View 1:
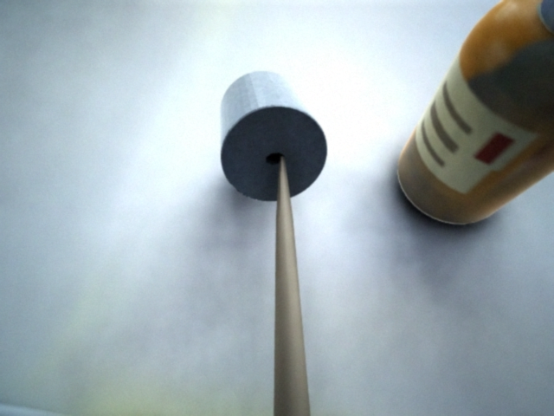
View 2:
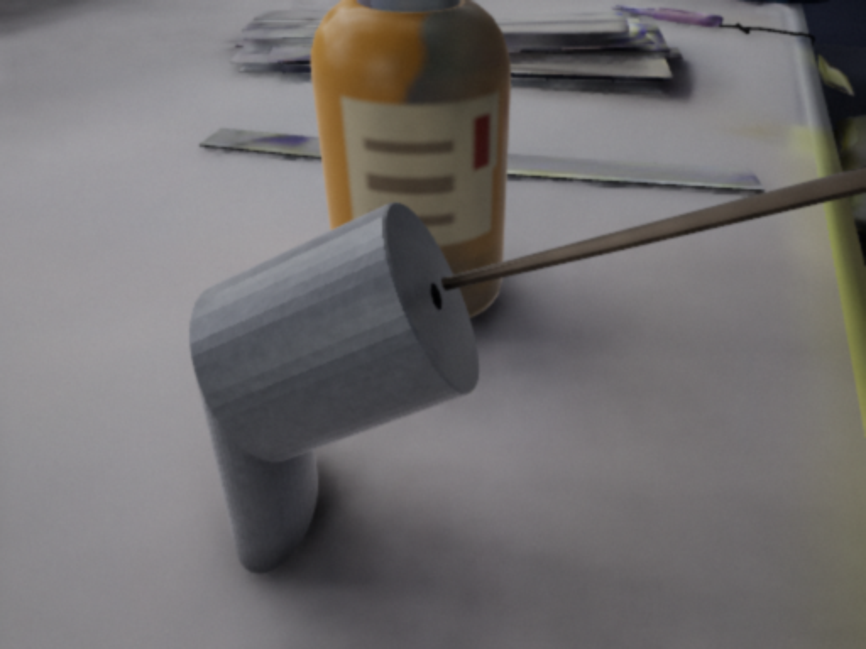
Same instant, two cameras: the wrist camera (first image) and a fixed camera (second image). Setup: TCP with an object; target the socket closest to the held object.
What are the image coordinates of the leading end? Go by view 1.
(282, 159)

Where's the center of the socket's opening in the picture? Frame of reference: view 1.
(275, 158)

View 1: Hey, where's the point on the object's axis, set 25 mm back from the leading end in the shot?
(283, 200)

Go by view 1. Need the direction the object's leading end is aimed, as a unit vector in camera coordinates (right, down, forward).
[-0.01, -0.68, 0.73]

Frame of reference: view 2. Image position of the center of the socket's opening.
(436, 296)

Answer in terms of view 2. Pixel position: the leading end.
(443, 284)

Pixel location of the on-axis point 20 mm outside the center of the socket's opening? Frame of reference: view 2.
(522, 261)

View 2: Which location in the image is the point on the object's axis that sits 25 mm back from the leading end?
(555, 256)

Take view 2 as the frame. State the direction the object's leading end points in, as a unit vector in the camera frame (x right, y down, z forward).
[-0.91, 0.21, 0.37]

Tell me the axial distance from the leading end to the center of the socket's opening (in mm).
2 mm

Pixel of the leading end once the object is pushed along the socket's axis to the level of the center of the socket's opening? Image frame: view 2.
(435, 287)

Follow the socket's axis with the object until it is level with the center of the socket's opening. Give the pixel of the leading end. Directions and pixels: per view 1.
(281, 156)

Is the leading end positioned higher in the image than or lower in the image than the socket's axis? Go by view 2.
Higher

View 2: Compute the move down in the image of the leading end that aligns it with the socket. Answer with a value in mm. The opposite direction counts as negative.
2

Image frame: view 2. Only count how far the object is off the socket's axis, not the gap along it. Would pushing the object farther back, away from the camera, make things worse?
Yes

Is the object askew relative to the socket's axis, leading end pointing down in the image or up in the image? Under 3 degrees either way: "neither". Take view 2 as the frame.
Up

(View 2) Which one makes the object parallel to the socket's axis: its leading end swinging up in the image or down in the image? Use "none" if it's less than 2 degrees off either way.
Down

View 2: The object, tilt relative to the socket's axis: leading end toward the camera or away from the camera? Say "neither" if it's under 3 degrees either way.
Away

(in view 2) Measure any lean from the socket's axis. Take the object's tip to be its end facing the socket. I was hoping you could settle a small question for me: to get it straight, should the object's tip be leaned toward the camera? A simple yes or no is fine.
Yes
